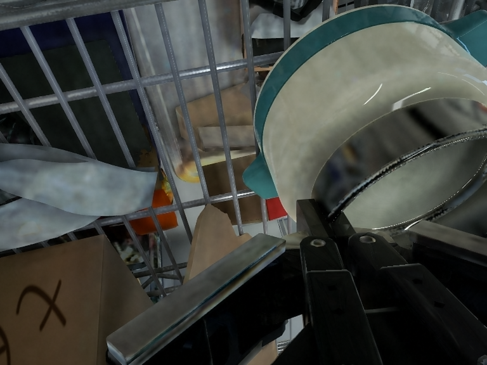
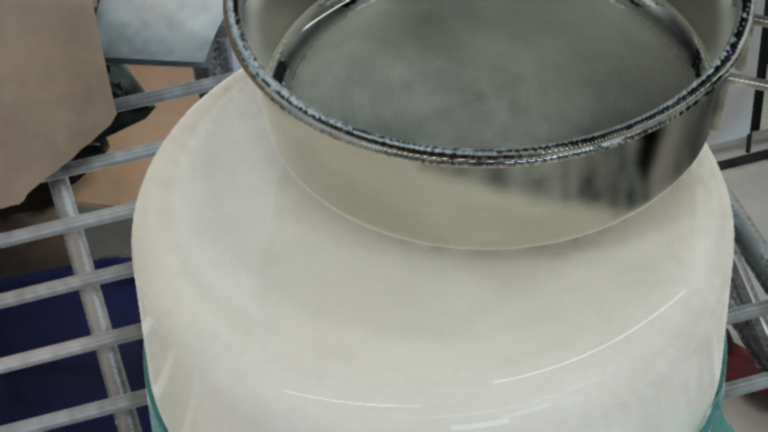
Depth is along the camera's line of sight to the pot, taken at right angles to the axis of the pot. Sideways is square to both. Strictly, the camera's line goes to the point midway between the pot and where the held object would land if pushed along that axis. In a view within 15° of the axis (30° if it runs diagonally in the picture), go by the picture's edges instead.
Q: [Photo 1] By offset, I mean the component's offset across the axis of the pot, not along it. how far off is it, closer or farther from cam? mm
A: closer, 17.0 mm
